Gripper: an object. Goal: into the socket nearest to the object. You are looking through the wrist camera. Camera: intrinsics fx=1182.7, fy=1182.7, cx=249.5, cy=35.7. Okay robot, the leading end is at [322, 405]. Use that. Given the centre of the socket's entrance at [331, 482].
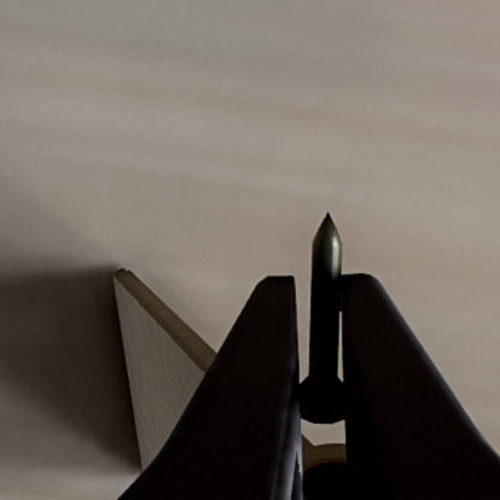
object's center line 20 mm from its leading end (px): [328, 211]
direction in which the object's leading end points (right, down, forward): [-0.01, 0.95, 0.30]
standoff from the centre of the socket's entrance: 10 mm
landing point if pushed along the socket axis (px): [331, 494]
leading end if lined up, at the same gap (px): [322, 394]
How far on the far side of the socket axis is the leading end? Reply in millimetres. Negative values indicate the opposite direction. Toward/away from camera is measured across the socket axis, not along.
-2
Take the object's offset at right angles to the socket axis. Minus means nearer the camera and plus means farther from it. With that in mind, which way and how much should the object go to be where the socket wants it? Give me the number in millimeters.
+2 mm
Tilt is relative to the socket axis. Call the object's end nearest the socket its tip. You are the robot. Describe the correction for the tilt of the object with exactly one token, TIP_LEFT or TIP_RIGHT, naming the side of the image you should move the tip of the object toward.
TIP_RIGHT
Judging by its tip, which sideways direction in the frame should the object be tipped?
Right
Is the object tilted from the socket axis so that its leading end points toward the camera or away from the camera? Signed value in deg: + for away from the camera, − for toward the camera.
1
